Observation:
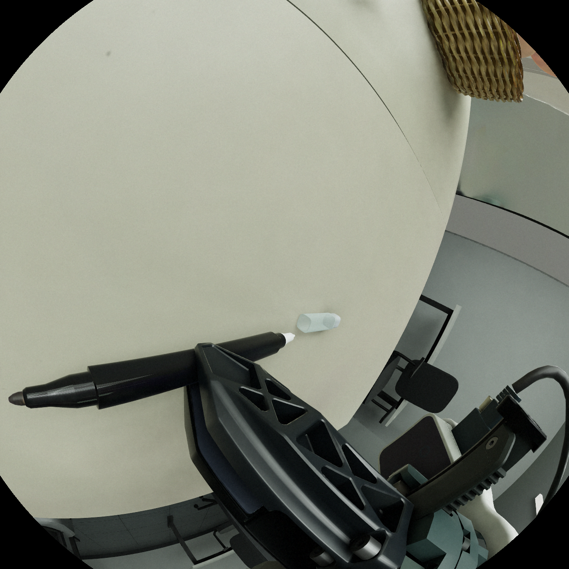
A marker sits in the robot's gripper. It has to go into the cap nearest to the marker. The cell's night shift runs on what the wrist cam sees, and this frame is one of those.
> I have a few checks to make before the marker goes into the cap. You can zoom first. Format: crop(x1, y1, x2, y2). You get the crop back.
crop(250, 280, 350, 380)
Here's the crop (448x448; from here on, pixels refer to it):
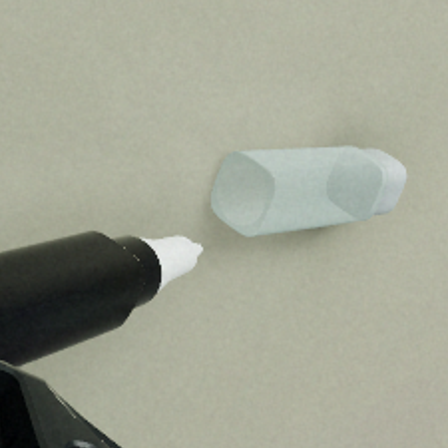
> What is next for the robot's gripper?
Swing the marker's back end 5° toward the top of the picture and 17° away from the viewer, pivoting on its leading end. Move the marker 6.6 mm toward the top of the picture. Then guide it straight in.
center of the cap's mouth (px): (241, 193)
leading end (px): (199, 248)
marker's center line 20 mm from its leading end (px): (117, 274)
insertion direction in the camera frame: [0.73, 0.06, 0.68]
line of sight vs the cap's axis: 42°
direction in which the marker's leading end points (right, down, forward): [0.49, 0.04, 0.87]
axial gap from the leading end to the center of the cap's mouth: 10.2 mm
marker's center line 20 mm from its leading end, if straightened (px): (78, 262)
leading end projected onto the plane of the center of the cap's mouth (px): (252, 241)
